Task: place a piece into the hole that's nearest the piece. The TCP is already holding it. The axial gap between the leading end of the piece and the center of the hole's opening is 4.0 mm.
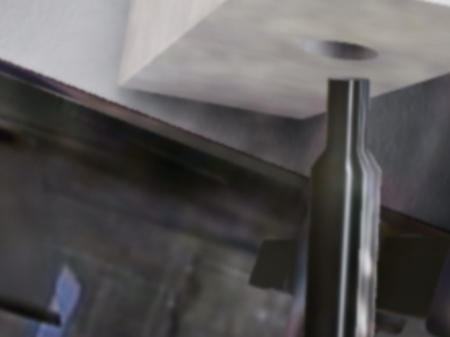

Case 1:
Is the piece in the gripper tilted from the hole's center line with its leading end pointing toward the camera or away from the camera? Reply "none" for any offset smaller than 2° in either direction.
toward
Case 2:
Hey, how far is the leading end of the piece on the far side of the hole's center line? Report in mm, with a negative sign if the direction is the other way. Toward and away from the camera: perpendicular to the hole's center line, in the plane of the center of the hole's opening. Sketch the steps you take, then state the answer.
Leading end at [348, 78], hole at [338, 50]
Gap along the axis ≈ 4.0 mm
Pushed straight in, it lands at [352, 51]
Its miss has a component of 0.6 px toward the camera
Scale that way ≈ 1.5 px/mm
Offset = 0.6 / 1.5 = 0.4 mm
Final answer: -0.4
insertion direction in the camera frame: [0.15, -0.98, 0.14]
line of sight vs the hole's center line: 78°
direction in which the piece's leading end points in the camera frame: [0.02, -0.99, -0.10]
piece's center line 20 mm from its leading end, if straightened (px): [330, 217]
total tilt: 16°
